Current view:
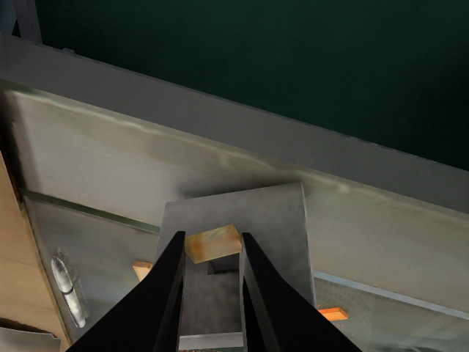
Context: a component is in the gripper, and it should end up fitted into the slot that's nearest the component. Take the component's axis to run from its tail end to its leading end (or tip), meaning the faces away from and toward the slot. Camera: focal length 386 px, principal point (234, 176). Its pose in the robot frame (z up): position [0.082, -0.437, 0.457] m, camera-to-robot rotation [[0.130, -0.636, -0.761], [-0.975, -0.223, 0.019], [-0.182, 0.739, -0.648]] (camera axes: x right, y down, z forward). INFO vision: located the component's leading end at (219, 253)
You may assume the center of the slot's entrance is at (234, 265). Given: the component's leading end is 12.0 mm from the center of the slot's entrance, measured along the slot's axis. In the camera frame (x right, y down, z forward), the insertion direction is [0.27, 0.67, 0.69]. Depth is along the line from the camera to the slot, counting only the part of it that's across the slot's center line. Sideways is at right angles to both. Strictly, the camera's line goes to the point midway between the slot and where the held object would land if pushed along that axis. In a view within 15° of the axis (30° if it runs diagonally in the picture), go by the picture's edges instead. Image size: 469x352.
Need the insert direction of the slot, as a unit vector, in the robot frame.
[-0.92, -0.40, 0.00]
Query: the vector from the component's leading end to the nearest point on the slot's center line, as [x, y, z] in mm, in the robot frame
[0.8, -1.8, -2.2]
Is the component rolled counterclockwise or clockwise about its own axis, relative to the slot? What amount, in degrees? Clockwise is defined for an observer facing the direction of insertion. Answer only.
6° counterclockwise
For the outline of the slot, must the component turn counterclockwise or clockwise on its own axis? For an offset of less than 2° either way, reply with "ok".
clockwise
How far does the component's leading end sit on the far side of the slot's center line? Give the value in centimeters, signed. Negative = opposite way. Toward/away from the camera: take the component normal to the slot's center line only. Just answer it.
-0.06
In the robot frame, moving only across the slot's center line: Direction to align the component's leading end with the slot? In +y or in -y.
-y
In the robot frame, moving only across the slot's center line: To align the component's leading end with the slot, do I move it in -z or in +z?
-z
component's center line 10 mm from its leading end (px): (209, 238)
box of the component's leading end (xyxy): [194, 242, 245, 263]
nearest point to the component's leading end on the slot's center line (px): (225, 248)
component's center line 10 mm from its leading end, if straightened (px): (210, 237)
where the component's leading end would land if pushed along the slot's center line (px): (228, 270)
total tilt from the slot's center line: 4°
